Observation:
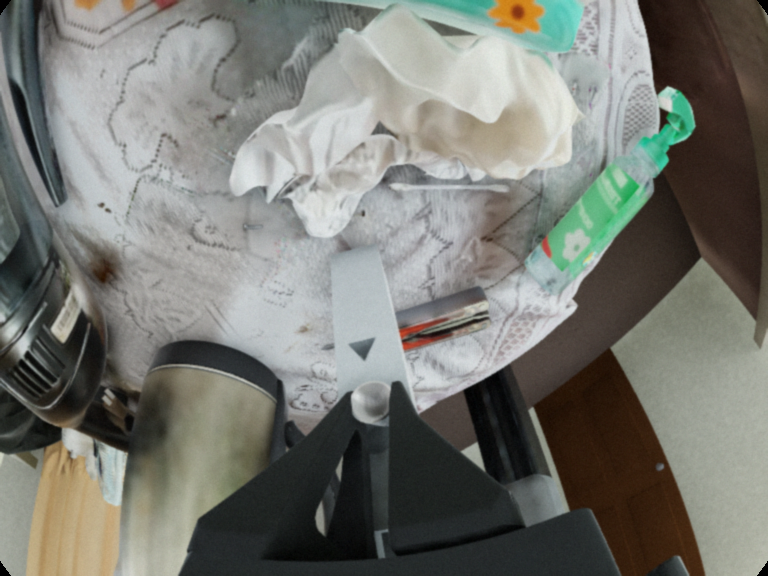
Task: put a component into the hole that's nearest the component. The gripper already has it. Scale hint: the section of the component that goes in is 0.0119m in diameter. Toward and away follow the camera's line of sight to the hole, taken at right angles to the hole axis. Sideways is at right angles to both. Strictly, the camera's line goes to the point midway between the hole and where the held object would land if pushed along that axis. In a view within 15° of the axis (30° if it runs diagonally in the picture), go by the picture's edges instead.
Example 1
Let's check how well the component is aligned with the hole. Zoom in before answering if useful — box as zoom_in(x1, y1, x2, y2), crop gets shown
zoom_in(330, 360, 440, 470)
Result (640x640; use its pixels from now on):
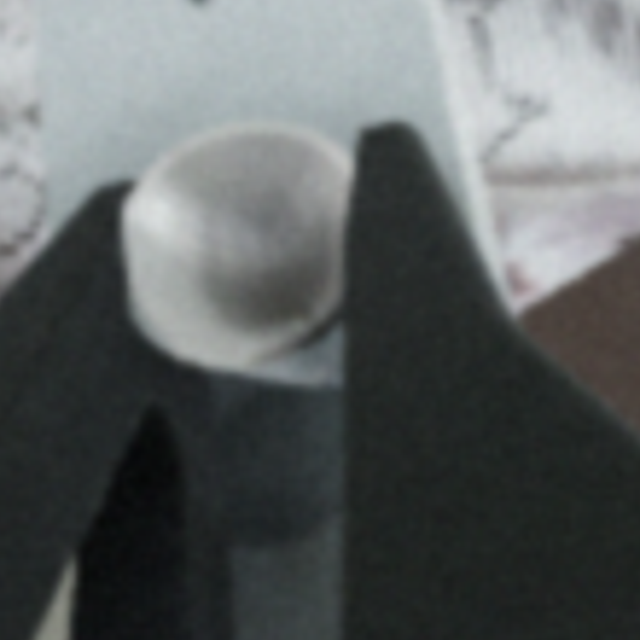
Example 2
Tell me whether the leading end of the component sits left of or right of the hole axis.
right
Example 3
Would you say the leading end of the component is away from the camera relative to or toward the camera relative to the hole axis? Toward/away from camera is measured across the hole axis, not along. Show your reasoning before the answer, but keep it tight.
Leading end at (314, 346), hole at (262, 432)
Gap along the axis ≈ 0.6 mm
Pushed straight in, it lands at (316, 349)
Its miss has a component of 43.1 px away from the camera
Scale that way ≈ 13.52 px/mm
Offset = 43.1 / 13.52 = 3.2 mm
So: away
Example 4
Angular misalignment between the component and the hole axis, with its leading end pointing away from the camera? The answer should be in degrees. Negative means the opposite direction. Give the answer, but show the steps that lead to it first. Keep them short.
If it were straight, the component would be seen about 26° from end-on
It's seen about 23° from end-on
Its tail end leans 26 - 23 = 3° toward the camera, so its leading end points away from the camera
So: +3
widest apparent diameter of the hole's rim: 244 px
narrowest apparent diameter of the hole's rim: 219 px
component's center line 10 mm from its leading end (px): (281, 293)
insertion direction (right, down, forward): [0.21, 0.70, 0.68]
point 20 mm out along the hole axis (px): (180, 315)
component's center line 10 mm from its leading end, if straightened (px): (281, 286)
